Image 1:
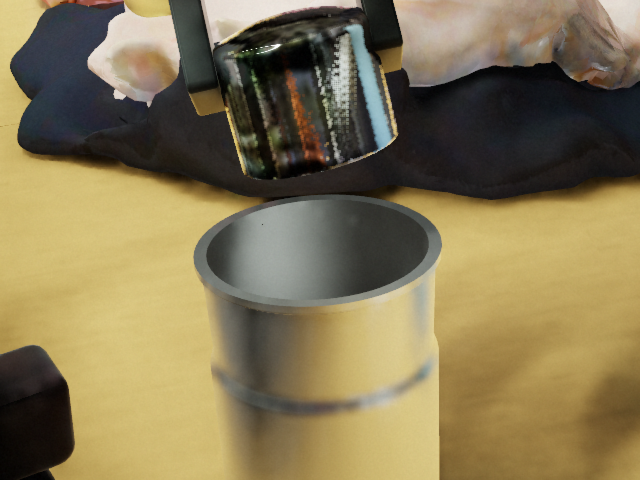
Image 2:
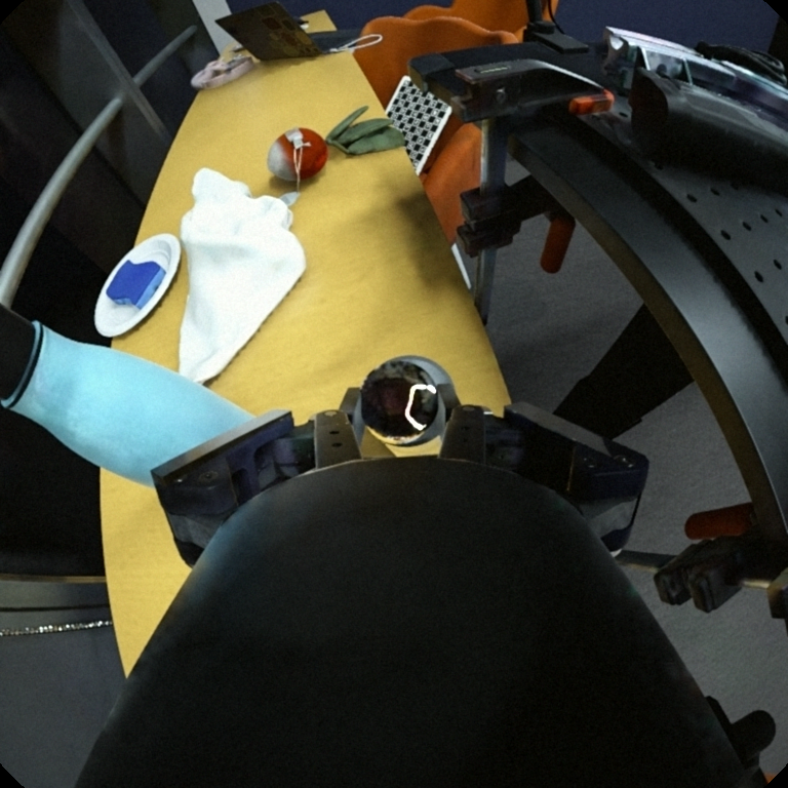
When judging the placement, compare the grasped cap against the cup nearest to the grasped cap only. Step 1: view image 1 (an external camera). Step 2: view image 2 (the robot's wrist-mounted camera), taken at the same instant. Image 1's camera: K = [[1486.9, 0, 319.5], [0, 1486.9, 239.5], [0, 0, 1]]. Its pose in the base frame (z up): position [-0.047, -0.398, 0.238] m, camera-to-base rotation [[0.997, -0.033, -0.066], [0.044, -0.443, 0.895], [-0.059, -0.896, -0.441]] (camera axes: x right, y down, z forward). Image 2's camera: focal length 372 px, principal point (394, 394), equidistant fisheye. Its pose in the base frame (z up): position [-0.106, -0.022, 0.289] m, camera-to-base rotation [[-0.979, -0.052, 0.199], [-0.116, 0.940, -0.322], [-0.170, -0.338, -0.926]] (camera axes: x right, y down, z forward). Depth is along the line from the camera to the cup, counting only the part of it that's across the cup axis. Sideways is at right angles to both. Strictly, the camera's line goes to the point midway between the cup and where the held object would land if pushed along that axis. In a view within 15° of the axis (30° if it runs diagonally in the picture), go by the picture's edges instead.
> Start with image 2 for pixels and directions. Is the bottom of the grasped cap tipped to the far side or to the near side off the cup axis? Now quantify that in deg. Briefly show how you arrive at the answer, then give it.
Bottom at (397, 408)
30 mm back along its center line: (399, 400)
If it were straight, that would be at (386, 389)
The difference has a component of 14.5 px to the near side
At about 2.03 px/mm, that's 14.5 / 2.03 = 7.1 mm
Its back end leans asin(7.1 / 30) = 14° that way, so its bottom points to the far side
=> 14° to the far side
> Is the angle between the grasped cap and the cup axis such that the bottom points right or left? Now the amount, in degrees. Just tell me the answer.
6° left
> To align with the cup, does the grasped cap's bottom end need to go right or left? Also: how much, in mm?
7.2 mm right
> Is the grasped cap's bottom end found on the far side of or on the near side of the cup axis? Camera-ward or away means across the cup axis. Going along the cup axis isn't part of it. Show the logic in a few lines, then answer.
Image 2: bottom at (397, 408), cup at (407, 399)
Image 1: bottom at (321, 153), cup at (317, 250)
Let g be the gap along the axis, d the offset away from image 2's camera, and s the offset to the right in image 2
s ≈ -7.2 mm
In image 2 it looks -2.3 mm out along the axis: 0.35 g + 0.94 d + 0.04 s = -2.3
In image 1 it looks 22.5 mm out along the axis: 0.89 g - 0.4 d - 0.19 s = 22.5
Solving: g = 19.5 mm, d = -9.4 mm
=> Near side
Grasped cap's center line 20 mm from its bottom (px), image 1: (298, 71)
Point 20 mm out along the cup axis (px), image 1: (312, 171)
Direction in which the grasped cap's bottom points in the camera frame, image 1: [0.26, 0.93, 0.27]
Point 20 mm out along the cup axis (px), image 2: (402, 387)
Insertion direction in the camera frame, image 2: [0.17, 0.34, 0.93]
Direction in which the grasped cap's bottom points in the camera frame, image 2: [-0.02, 0.17, 0.99]
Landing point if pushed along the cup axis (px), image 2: (402, 418)
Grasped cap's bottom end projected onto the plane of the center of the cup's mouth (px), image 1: (325, 227)
